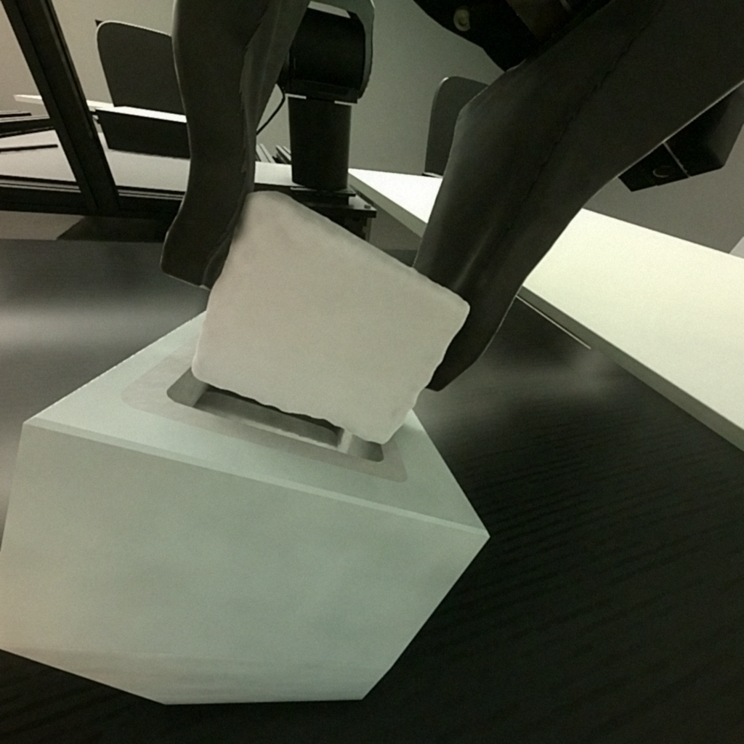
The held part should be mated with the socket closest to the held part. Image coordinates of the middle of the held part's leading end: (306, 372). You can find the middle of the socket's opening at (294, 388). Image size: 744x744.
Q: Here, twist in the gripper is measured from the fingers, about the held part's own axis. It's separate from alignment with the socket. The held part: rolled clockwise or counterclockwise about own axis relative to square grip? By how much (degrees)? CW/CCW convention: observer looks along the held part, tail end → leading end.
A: Clockwise, 7°

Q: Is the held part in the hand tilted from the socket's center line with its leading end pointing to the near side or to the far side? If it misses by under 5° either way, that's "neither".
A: Far side

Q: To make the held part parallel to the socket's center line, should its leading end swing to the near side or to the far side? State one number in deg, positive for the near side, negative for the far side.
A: 7

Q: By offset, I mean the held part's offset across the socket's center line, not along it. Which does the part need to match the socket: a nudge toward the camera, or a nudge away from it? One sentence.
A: It needs a nudge away from the camera.

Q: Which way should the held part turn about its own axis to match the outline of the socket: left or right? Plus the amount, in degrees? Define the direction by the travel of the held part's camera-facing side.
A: Right, 1°

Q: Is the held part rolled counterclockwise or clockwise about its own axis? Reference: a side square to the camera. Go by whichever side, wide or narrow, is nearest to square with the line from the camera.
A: Counterclockwise
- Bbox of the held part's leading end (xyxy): [180, 312, 390, 454]
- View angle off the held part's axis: 62°
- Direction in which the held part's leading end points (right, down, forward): [-0.47, 0.80, 0.37]
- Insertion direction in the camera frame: [-0.44, 0.86, 0.26]
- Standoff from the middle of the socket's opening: 4.9 mm
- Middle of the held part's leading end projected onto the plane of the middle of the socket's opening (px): (297, 393)
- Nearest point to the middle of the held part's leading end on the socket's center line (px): (302, 368)
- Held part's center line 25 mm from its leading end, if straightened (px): (360, 253)
